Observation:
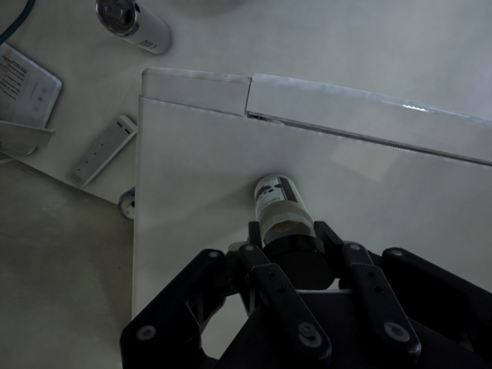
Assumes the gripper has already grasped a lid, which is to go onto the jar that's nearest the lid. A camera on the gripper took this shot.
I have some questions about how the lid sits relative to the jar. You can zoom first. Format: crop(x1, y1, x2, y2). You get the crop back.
crop(220, 190, 340, 310)
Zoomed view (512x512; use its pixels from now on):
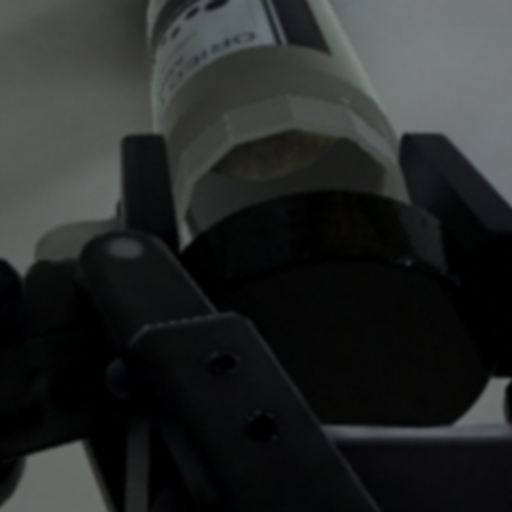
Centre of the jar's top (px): (292, 226)
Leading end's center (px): (313, 303)
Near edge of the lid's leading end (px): (282, 193)
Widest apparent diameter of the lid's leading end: 315 px
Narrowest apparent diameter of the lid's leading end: 210 px
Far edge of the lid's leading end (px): (340, 397)
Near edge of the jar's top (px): (265, 125)
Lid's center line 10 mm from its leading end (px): (327, 363)
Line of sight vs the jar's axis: 36°
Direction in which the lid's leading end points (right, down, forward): [-0.01, -0.52, 0.85]
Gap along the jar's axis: 19.1 mm
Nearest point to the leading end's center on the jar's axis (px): (314, 306)
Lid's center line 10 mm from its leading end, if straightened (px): (327, 353)
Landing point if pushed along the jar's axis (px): (291, 224)
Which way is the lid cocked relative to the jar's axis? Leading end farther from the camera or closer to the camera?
Closer
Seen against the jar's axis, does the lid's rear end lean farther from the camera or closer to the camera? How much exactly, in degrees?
10° farther
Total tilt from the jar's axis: 11°
